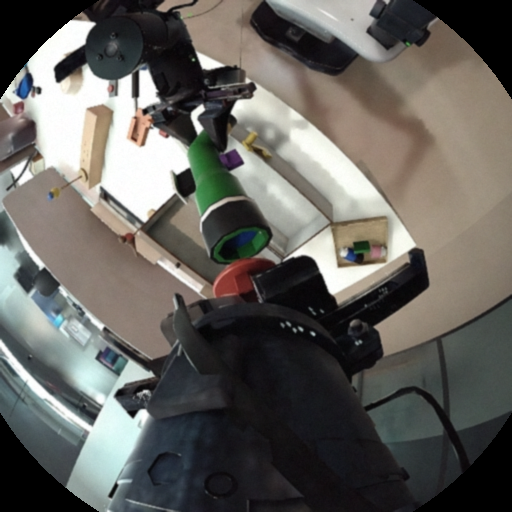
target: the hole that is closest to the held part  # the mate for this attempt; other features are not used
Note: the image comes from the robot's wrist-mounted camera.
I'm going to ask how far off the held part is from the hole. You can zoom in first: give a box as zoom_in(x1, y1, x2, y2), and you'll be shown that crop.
zoom_in(160, 200, 300, 340)
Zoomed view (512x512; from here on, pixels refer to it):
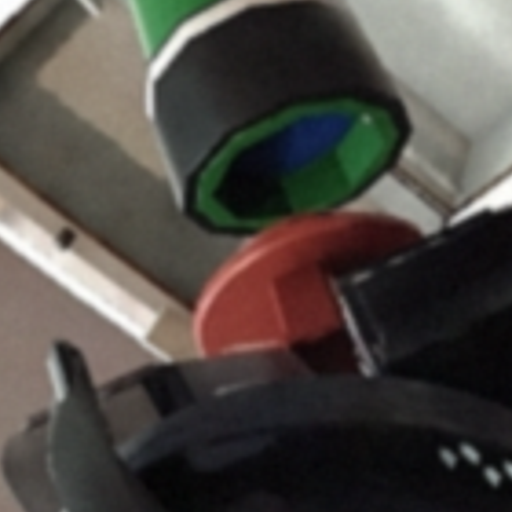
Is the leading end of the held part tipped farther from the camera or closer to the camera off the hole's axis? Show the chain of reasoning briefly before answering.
If it were straight, the held part would be seen about 68° from end-on
It's seen about 52° from end-on
Its back end leans 68 - 52 = 16° closer to the camera, so its leading end points farther from the camera
=> Farther
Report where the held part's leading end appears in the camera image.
(309, 270)
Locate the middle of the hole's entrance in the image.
(299, 171)
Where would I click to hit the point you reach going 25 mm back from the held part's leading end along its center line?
(340, 356)
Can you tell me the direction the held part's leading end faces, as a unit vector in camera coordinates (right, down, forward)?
[-0.30, -0.68, 0.67]
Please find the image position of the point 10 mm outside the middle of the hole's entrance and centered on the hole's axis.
(314, 204)
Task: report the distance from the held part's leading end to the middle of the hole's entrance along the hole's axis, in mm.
25.1 mm
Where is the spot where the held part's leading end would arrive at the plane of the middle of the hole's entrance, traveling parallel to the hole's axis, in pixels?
(272, 182)
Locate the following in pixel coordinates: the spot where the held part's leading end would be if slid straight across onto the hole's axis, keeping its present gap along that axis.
(338, 257)
